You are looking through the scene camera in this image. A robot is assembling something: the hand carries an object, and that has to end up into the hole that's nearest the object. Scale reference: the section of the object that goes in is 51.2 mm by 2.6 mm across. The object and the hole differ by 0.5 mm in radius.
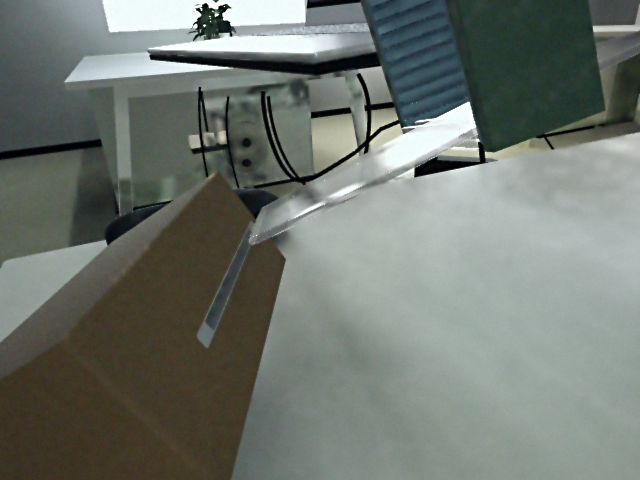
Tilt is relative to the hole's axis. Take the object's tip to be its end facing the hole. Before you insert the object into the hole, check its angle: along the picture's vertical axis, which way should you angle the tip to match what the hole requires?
Down
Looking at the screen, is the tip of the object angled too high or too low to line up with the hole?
Too high
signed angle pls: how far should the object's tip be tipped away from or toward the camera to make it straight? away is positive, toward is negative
+14°
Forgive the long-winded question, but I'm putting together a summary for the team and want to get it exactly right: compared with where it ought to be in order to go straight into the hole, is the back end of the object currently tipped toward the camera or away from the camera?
Away
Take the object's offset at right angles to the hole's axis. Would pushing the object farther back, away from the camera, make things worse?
No
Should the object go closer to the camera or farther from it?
Farther
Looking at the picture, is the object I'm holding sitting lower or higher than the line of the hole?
higher
